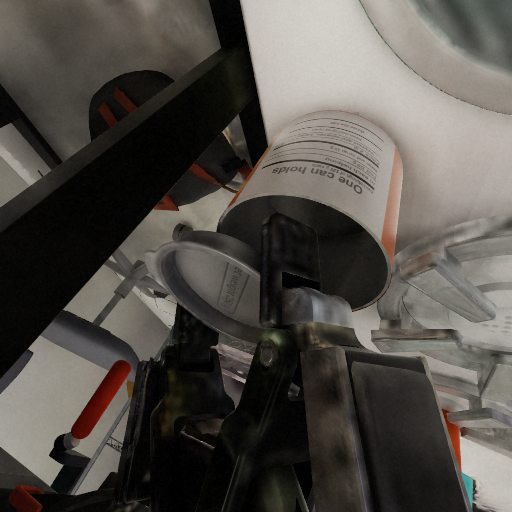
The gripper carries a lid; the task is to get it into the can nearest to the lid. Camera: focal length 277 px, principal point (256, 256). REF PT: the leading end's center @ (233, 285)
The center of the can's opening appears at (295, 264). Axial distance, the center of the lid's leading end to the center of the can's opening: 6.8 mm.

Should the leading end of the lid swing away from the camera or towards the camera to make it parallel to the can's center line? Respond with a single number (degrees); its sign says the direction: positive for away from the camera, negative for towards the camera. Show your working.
Leading end at (233, 285)
10 mm back along its center line: (221, 304)
If it were straight, that would be at (223, 305)
The difference has a component of 0.2 px towards the camera
At about 1.01 px/mm, that's 0.2 / 1.01 = 0.2 mm
Its rear end leans asin(0.2 / 10) = 1° that way, so its leading end points away from the camera
=> -1
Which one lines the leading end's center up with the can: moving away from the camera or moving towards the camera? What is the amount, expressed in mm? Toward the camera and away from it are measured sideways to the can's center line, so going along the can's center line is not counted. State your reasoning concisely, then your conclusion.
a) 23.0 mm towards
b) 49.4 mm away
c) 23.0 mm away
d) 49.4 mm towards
Leading end at (233, 285), can at (295, 264)
Gap along the axis ≈ 6.8 mm
Pushed straight in, it lands at (239, 273)
Its miss has a component of 31.3 px away from the camera
Scale that way ≈ 1.36 px/mm
Offset = 31.3 / 1.36 = 23.0 mm
=> a
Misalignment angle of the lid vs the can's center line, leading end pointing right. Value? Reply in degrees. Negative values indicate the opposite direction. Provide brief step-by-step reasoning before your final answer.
Leading end at (233, 285)
10 mm back along its center line: (221, 304)
If it were straight, that would be at (223, 305)
The difference has a component of 1.9 px left
At about 2.45 px/mm, that's 1.9 / 2.45 = 0.8 mm
Its rear end leans asin(0.8 / 10) = 5° that way, so its leading end points right
=> 5
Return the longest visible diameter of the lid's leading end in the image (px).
144 px
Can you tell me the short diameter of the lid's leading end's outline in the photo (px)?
70 px
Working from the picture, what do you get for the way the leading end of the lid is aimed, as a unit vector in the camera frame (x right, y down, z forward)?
[0.43, -0.69, 0.59]
